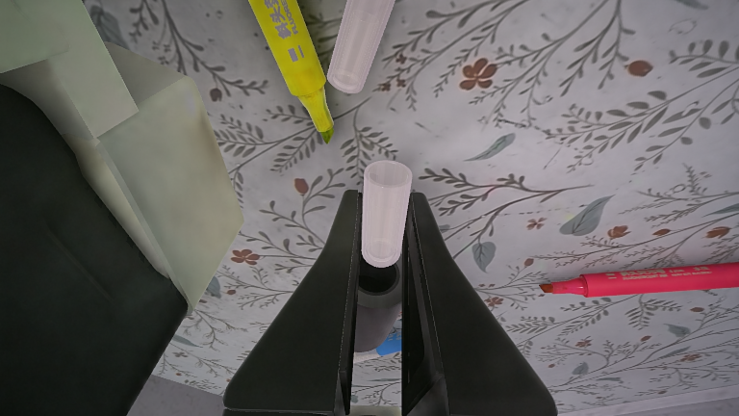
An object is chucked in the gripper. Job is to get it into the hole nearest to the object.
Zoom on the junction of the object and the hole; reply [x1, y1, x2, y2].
[250, 110, 470, 330]
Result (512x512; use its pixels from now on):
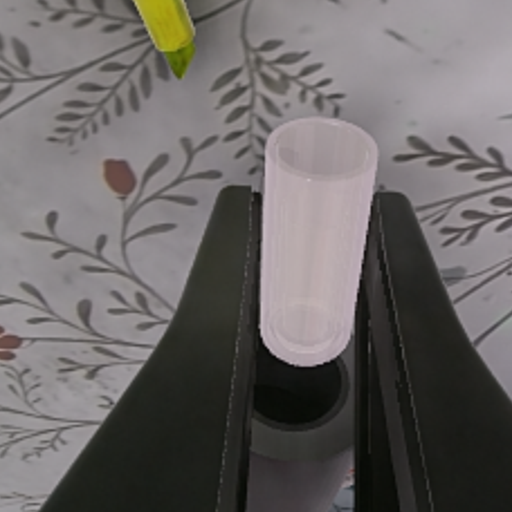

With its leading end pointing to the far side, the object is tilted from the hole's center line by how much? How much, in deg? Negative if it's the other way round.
-3.4

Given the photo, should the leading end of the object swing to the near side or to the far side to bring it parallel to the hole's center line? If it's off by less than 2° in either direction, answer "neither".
Far side

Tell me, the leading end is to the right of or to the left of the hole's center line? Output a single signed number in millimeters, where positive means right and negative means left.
+0.1

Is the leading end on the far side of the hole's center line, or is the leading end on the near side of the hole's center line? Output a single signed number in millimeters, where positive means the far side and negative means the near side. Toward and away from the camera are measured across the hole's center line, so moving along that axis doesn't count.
+0.2

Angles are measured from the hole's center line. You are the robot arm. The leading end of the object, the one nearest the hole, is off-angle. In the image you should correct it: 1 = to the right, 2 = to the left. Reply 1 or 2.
2

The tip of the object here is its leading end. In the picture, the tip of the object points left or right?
right

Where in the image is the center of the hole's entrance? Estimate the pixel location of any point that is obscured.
(288, 375)

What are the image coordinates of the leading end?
(304, 332)

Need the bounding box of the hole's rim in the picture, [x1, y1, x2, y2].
[235, 331, 341, 424]

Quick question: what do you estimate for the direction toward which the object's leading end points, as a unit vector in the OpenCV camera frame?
[-0.04, 0.76, 0.65]

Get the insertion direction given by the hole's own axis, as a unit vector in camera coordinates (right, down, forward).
[-0.19, 0.68, 0.71]

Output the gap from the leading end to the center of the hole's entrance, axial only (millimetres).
12.5

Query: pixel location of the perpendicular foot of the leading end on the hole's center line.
(303, 332)

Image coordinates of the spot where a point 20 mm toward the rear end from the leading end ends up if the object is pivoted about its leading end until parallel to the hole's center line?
(333, 250)

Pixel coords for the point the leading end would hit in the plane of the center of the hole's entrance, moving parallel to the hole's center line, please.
(289, 375)
